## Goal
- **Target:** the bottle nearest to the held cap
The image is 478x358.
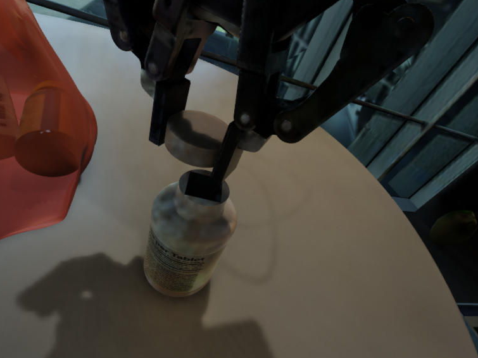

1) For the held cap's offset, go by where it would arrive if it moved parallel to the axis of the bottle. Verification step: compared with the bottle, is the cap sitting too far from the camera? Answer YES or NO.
YES
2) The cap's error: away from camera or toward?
Away from the camera.
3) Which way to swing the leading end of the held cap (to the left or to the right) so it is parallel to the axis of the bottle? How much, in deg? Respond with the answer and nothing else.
0°
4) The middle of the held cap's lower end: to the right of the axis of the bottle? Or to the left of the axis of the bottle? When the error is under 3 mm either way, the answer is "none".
Left
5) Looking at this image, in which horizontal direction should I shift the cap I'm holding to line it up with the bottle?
To the right.
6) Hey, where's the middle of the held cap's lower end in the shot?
(198, 145)
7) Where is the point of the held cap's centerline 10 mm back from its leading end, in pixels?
(201, 132)
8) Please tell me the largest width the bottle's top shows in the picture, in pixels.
52
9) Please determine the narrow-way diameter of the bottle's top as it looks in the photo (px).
34
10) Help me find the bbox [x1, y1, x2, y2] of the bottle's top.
[178, 169, 229, 205]
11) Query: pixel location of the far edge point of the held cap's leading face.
(203, 129)
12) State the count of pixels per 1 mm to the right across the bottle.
1.7
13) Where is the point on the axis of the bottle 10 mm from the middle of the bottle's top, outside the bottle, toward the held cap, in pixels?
(209, 173)
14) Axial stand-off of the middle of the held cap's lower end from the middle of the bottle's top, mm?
15.0 mm
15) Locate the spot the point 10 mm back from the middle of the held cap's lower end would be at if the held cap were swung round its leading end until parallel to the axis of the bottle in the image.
(201, 131)
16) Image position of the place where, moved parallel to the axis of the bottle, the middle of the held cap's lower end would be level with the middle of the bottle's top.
(192, 164)
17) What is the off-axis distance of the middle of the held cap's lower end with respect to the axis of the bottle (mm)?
20.0
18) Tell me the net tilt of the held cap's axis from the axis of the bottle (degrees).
2
